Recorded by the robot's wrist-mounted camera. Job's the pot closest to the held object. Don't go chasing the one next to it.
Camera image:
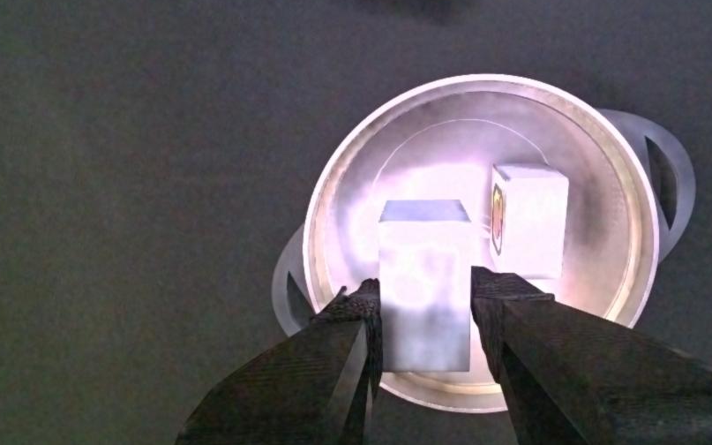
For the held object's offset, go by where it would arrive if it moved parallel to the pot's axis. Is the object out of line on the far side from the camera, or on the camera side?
On the camera side, 7 mm.
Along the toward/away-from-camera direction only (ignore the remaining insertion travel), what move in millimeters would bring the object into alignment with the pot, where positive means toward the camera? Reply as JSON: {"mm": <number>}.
{"mm": -7}
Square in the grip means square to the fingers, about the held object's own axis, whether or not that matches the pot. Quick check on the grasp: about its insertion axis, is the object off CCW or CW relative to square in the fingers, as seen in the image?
CW
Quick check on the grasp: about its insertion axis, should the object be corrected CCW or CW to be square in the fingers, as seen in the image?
CCW
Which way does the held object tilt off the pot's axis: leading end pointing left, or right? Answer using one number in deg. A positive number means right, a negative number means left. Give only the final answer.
-1
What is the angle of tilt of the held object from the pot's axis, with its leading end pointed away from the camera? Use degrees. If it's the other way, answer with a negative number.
4
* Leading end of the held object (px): (423, 260)
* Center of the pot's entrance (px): (479, 260)
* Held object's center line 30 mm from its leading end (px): (424, 292)
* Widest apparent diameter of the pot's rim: 345 px
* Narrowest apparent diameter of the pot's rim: 324 px
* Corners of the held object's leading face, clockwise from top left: (386, 199), (459, 198), (458, 319), (389, 319)
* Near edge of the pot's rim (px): (449, 84)
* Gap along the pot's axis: 11 mm
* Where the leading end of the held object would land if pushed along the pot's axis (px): (423, 249)
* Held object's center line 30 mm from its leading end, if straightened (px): (424, 300)
